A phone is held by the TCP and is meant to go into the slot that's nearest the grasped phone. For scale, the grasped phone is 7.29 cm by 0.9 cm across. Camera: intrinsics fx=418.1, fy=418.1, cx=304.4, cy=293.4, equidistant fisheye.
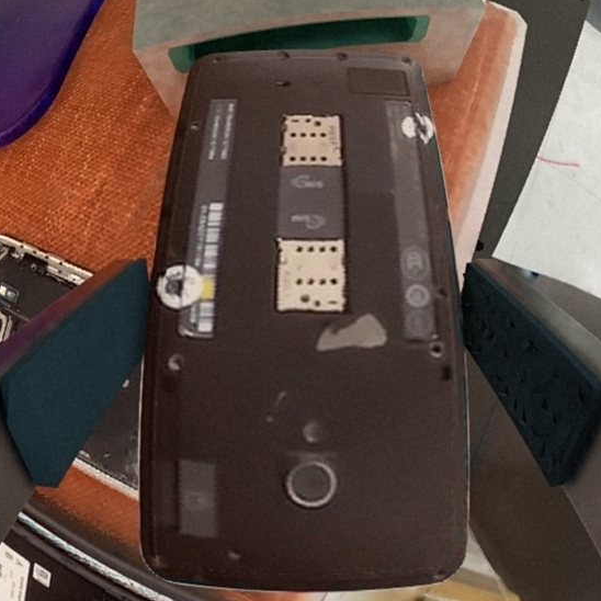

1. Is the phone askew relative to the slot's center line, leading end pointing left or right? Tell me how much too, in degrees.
Right, 8 degrees

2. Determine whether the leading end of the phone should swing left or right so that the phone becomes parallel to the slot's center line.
Left

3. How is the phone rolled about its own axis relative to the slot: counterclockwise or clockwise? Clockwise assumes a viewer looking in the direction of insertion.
Clockwise

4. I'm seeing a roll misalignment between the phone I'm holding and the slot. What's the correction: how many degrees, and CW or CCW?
2° CCW

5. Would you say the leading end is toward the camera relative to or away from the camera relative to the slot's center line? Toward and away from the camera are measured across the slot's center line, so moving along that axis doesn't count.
Away

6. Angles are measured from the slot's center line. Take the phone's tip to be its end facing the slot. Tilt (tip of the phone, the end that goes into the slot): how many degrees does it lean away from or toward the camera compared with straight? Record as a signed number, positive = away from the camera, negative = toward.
10°

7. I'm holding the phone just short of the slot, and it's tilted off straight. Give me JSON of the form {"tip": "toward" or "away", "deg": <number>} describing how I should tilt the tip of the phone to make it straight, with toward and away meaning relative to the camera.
{"tip": "toward", "deg": 10}

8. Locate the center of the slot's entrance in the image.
(301, 38)

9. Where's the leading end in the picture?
(305, 57)

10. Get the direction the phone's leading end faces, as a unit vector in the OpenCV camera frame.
[0.00, -0.96, 0.29]

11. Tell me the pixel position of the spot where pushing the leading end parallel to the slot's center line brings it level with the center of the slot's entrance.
(301, 41)

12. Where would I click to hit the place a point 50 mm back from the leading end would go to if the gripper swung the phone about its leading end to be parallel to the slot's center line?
(333, 198)

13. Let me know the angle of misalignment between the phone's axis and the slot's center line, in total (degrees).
13 degrees
